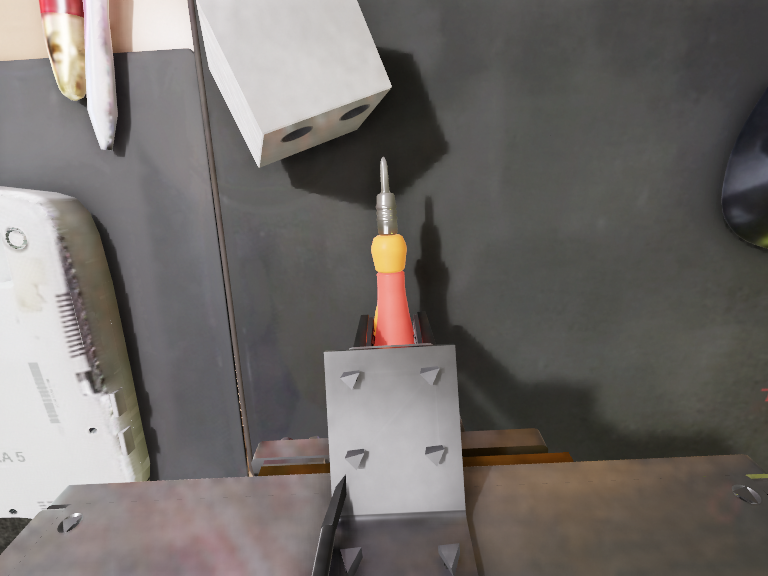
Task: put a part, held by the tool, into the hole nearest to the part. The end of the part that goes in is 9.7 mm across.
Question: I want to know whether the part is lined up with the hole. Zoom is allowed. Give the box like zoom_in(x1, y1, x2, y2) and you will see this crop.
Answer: zoom_in(310, 70, 490, 250)
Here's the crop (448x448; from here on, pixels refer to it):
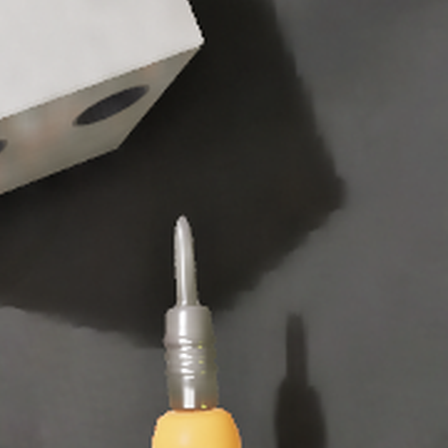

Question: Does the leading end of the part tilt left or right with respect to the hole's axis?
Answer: Right

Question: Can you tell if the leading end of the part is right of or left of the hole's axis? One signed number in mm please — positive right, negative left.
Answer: 4

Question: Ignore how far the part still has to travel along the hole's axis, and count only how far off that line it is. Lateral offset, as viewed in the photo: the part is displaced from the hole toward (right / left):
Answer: Right

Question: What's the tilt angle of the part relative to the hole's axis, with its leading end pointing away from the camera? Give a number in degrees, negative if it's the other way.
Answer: 2

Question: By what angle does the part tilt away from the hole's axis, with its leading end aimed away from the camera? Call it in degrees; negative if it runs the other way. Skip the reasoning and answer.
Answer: 2
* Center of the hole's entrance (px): (110,106)
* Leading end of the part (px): (182,216)
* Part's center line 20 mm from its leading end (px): (189,329)
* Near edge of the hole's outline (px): (106,97)
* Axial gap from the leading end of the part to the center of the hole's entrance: 22 mm
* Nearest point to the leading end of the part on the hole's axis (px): (162,225)
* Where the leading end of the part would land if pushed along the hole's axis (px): (130,96)
